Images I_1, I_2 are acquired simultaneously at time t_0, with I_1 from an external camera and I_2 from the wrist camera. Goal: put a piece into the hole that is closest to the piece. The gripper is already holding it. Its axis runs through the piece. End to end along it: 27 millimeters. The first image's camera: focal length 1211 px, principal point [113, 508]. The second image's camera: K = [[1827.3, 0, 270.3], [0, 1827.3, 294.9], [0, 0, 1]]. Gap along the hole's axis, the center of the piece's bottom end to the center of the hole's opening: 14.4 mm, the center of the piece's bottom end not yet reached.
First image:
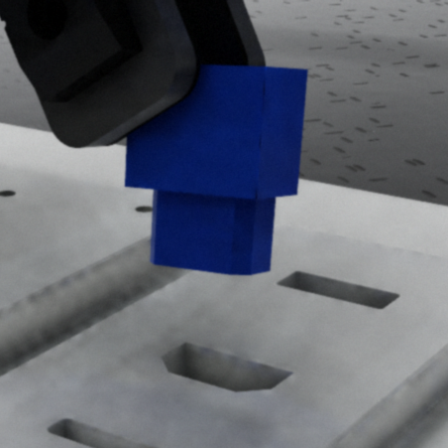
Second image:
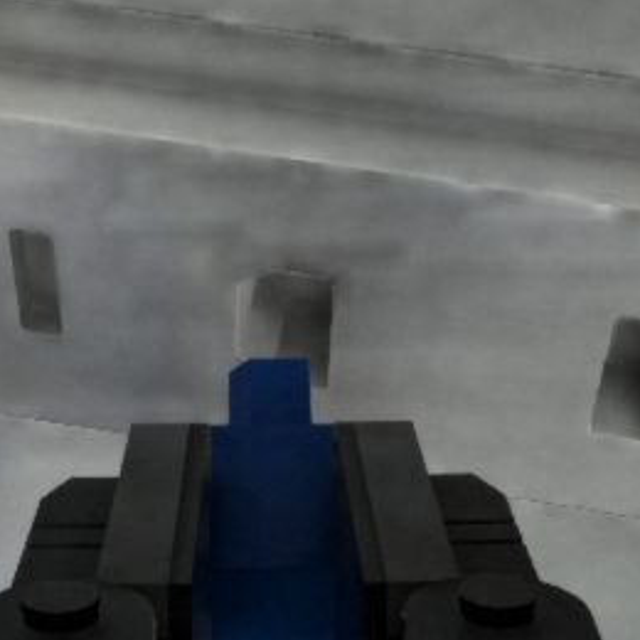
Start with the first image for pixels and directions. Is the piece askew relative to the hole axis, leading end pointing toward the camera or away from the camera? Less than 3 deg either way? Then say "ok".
toward
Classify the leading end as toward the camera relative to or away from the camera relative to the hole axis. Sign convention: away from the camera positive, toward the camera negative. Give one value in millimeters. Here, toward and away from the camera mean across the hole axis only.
2.7
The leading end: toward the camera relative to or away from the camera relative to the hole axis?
away
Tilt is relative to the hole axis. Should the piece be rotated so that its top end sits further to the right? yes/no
no
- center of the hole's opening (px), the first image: [220, 368]
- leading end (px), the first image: [205, 266]
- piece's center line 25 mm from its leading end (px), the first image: [217, 79]
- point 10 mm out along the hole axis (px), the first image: [223, 303]
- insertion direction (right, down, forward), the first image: [0.01, 0.85, 0.53]
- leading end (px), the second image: [267, 415]
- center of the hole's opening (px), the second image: [284, 328]
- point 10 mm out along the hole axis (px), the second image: [266, 402]
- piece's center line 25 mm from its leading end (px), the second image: [272, 623]
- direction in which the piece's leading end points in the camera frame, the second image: [-0.02, -0.70, 0.72]
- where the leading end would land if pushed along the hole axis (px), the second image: [293, 308]
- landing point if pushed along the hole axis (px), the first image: [203, 360]
